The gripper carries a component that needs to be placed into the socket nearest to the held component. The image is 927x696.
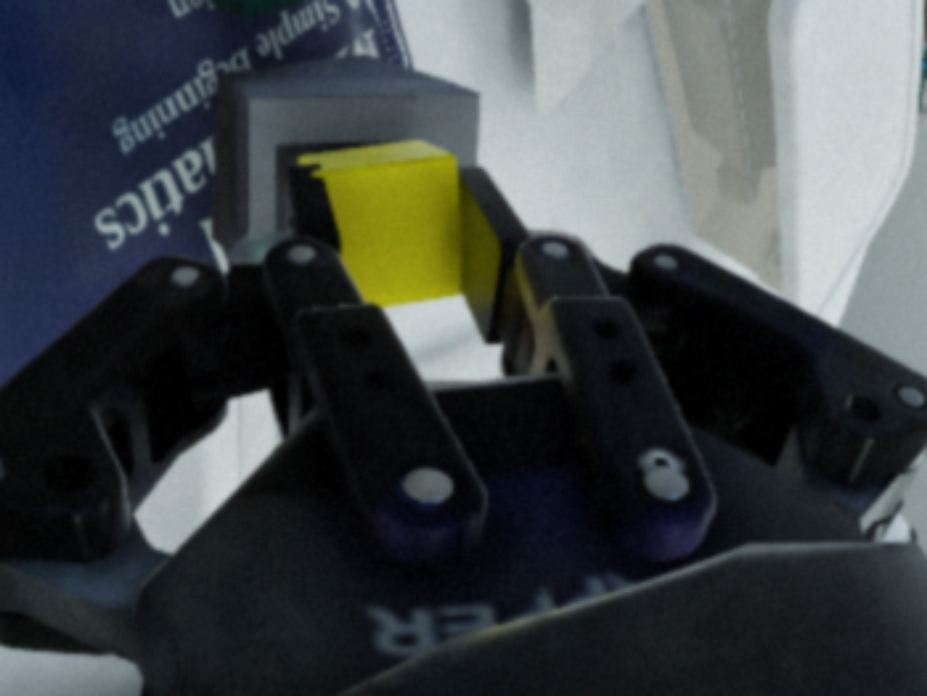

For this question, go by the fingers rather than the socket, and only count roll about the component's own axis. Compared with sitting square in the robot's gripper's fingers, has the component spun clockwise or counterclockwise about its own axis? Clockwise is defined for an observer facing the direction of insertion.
Counterclockwise
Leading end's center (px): (367,209)
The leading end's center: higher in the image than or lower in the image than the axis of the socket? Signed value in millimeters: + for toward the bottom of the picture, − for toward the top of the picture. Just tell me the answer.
-3
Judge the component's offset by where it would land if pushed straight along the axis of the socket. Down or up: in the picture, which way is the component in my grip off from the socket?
up
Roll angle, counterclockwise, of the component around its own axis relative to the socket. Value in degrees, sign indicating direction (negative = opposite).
6.6
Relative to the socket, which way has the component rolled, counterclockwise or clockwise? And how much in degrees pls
6.6 degrees counterclockwise
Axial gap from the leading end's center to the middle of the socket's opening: 19 mm
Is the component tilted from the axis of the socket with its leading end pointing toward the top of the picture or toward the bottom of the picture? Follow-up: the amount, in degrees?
5.9 degrees down
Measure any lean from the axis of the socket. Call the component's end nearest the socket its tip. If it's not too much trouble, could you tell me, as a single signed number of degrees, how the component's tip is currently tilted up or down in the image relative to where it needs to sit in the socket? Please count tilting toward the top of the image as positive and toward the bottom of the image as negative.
-5.9°
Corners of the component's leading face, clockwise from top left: (296,155), (422,138), (433,260), (312,278)
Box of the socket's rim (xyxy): [275, 140, 394, 260]
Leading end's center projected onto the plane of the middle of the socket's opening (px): (348,188)
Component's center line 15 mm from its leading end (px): (378,221)
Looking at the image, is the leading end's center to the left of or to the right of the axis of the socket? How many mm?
4 mm right
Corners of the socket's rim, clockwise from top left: (275,144), (394,140), (390,253), (275,260)
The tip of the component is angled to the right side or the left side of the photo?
It is angled to the right side.
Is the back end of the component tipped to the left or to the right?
left
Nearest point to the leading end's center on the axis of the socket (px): (352,222)
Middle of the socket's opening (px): (334,201)
